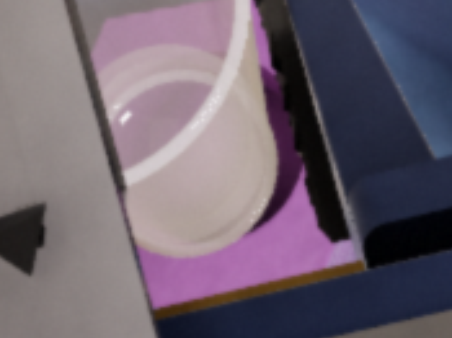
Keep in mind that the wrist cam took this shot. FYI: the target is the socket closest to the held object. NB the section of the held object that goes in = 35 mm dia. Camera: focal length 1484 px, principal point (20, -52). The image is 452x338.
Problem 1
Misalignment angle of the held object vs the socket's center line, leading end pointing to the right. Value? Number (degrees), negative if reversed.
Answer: -2
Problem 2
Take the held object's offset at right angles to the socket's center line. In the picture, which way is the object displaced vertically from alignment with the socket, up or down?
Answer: Down
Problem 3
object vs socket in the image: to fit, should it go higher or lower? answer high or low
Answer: high
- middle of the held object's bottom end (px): (183, 162)
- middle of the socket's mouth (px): (206, 144)
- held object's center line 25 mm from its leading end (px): (161, 136)
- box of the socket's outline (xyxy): [111, 51, 304, 242]
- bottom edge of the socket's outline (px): (210, 242)
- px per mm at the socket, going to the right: 5.4
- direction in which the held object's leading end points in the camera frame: [0.25, 0.31, 0.92]
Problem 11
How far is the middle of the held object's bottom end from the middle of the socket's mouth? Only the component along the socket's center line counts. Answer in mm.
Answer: Hard to tell when looking along the axis: roughly 0 to 18 mm. A side view would help.
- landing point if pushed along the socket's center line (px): (186, 166)
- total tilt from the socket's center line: 2 degrees
